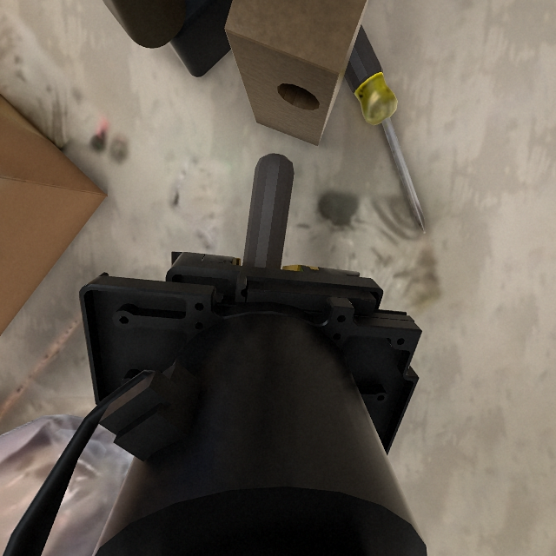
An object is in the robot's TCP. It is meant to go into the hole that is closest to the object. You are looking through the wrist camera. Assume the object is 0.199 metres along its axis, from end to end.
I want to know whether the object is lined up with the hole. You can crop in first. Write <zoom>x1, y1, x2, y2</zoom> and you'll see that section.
<zoom>160, 10, 440, 290</zoom>
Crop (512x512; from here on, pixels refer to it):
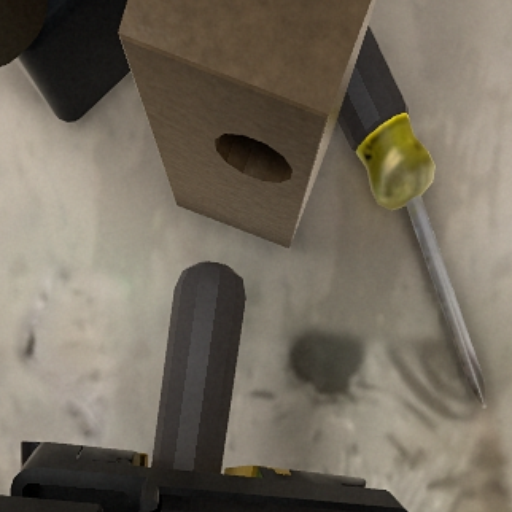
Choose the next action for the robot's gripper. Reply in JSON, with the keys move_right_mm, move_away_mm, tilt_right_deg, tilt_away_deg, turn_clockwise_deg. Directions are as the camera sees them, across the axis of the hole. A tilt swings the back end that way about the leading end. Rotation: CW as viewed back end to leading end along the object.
{"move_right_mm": 0.5, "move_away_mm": -4.5, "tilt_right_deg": -13, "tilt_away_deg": 6, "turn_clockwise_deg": 0}
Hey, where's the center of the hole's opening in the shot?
[253, 159]
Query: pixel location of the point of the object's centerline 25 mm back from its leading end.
[204, 346]
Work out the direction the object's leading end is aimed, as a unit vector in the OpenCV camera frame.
[0.12, -0.99, -0.11]
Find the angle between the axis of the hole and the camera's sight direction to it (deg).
68 degrees
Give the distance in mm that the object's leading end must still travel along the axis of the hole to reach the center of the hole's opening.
32.0 mm
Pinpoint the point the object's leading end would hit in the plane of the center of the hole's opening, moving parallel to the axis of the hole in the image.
[249, 165]
